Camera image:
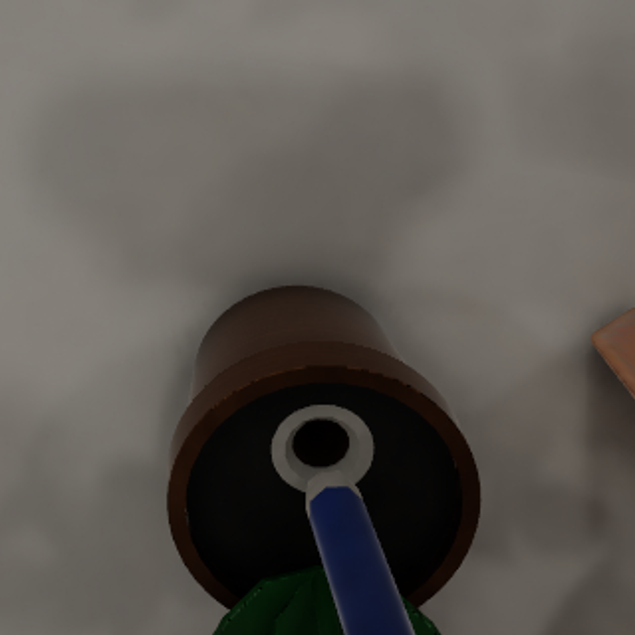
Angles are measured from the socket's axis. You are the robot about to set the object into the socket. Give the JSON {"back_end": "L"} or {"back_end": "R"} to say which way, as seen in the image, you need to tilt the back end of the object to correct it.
{"back_end": "L"}
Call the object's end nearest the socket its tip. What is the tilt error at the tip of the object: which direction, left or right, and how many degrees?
Left, 4°
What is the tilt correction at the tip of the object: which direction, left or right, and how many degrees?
Right, 4°
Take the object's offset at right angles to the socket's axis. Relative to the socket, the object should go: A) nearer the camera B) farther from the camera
B
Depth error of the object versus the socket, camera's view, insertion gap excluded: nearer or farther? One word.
nearer
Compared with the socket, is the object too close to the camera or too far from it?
Too close
